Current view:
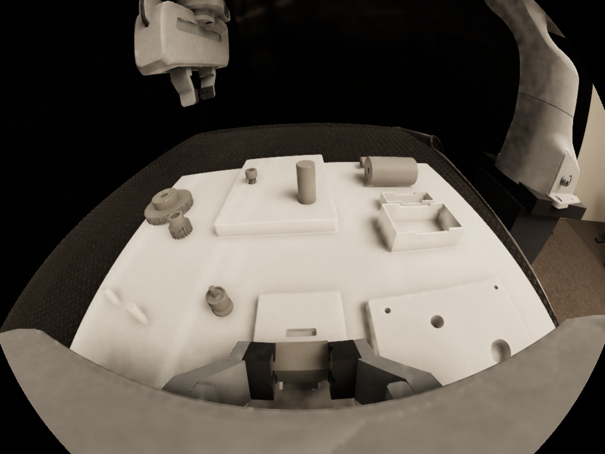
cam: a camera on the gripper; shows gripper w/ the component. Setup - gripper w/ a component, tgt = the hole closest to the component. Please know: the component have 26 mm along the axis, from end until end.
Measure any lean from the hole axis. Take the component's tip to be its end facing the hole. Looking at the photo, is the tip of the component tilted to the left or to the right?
To the left.
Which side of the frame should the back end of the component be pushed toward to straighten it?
Left
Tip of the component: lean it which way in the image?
Right
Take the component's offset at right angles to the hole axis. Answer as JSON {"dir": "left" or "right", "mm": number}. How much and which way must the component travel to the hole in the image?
{"dir": "left", "mm": 2.1}
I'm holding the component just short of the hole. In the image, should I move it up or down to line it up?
down
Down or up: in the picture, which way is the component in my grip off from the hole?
up
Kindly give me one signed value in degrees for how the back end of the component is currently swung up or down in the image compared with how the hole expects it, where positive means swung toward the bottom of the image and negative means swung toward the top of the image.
-4°
